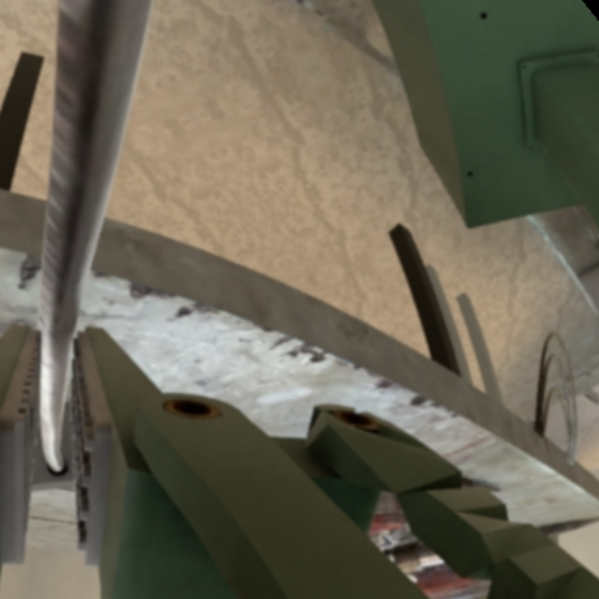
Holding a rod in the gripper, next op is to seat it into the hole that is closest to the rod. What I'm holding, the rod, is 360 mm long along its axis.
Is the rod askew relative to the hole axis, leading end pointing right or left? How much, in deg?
0 degrees
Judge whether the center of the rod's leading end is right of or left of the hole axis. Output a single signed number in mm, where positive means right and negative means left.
-0.6
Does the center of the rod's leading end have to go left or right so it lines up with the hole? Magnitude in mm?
Right, 0.6 mm
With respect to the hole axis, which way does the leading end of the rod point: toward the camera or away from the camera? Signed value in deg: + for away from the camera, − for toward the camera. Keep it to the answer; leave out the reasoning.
10
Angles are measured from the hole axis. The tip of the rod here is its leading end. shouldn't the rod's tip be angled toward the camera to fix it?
yes
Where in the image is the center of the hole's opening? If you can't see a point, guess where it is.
[58, 466]
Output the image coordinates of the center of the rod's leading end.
[57, 464]
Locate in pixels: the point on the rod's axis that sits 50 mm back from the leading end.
[57, 452]
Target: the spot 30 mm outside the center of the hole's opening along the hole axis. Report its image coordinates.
[57, 451]
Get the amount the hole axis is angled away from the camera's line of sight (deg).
18 degrees
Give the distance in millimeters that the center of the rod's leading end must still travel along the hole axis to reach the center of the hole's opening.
Unclear from this far: probably 0 to 7 mm. A closer look would help.
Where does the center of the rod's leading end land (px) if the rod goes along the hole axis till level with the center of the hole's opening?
[57, 465]
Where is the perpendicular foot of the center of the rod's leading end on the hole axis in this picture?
[58, 465]
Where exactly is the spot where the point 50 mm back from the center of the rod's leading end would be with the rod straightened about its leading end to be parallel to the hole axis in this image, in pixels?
[56, 438]
